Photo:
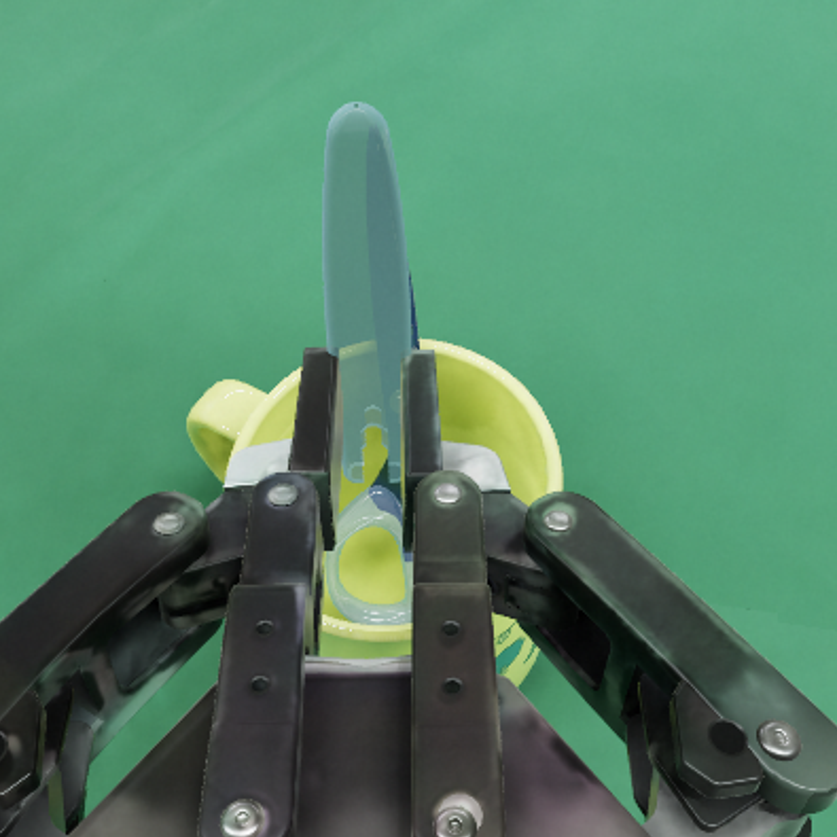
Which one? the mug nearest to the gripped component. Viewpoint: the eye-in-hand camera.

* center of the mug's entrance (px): (390, 472)
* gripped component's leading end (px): (376, 472)
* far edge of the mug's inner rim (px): (358, 349)
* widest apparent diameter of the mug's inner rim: 317 px
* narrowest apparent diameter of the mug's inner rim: 277 px
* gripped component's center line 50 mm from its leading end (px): (370, 356)
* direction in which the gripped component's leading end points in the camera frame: [-0.01, 0.53, 0.85]
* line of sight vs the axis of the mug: 29.1°
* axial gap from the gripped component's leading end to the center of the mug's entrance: 1.7 mm
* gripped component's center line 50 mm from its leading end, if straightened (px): (345, 357)
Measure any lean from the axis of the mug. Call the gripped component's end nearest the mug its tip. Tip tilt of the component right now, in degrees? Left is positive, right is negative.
+5.6°
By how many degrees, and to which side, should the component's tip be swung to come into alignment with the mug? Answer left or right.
5.6 degrees, right
